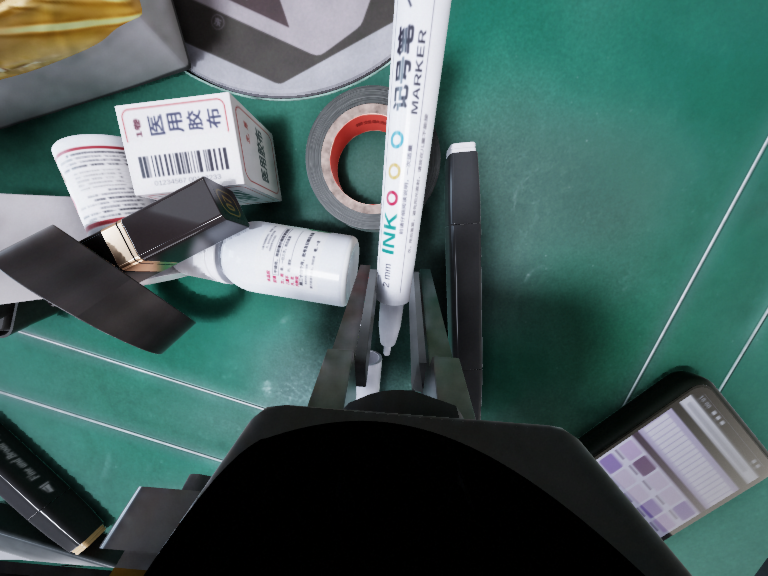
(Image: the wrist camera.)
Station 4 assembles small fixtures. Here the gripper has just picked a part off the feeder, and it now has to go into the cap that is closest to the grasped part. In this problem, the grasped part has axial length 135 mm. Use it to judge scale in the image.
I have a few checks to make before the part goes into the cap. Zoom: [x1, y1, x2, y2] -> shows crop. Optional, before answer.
[290, 300, 440, 450]
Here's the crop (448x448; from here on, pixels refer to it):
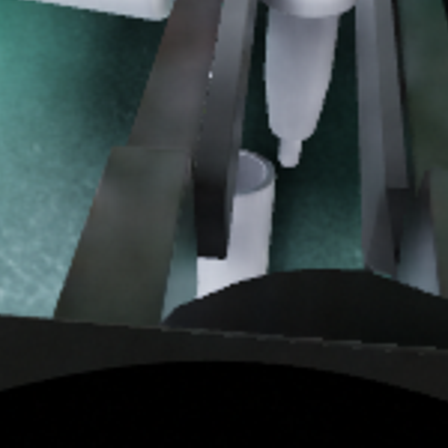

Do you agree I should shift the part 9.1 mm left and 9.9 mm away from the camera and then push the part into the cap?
Not yet. Swing the part's tail end 9° away from the camera, pivoting on its leading end. Then make that move, and slide it straight in.

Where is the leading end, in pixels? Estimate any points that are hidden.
[288, 165]

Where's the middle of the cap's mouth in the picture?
[234, 170]

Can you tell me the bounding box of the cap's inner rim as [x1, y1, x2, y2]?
[203, 153, 265, 189]

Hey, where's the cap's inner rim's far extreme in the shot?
[236, 153]

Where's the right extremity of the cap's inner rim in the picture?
[265, 173]

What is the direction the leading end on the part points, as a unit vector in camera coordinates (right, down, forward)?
[-0.07, 0.89, 0.45]

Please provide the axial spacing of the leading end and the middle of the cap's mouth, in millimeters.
8.4 mm

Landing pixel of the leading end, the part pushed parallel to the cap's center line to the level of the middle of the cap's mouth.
[284, 208]
